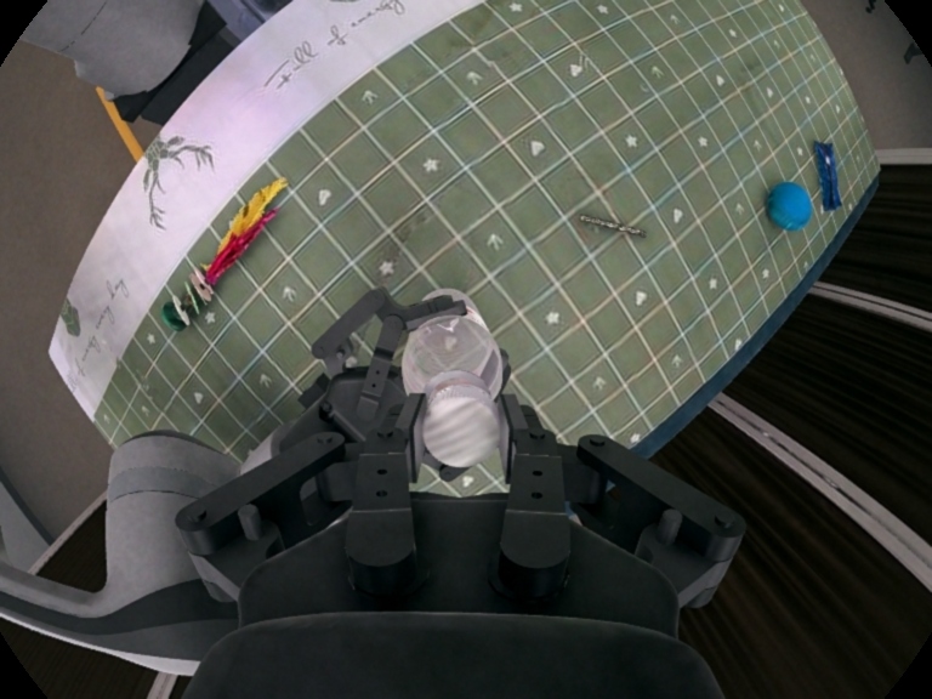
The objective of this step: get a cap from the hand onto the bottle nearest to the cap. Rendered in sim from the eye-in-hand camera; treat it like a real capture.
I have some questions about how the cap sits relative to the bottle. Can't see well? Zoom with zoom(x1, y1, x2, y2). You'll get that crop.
zoom(390, 330, 560, 500)
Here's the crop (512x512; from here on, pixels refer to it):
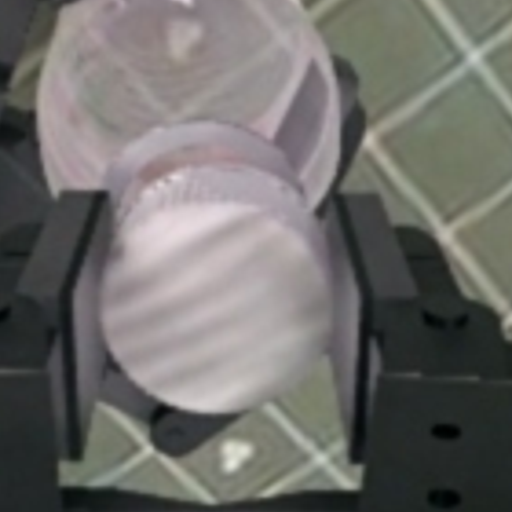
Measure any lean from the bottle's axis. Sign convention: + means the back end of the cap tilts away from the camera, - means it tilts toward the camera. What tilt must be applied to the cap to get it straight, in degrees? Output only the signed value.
+5.8
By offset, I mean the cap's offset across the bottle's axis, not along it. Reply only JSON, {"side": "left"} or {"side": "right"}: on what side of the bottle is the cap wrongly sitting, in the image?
{"side": "right"}
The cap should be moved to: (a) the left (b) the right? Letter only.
a
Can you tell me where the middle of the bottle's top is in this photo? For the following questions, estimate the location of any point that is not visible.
[200, 223]
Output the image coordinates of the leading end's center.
[219, 267]
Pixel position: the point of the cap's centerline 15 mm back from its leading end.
[217, 309]
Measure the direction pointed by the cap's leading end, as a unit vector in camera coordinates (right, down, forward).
[0.01, -0.19, 0.98]
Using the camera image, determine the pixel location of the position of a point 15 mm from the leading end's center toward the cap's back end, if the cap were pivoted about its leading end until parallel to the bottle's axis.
[226, 318]
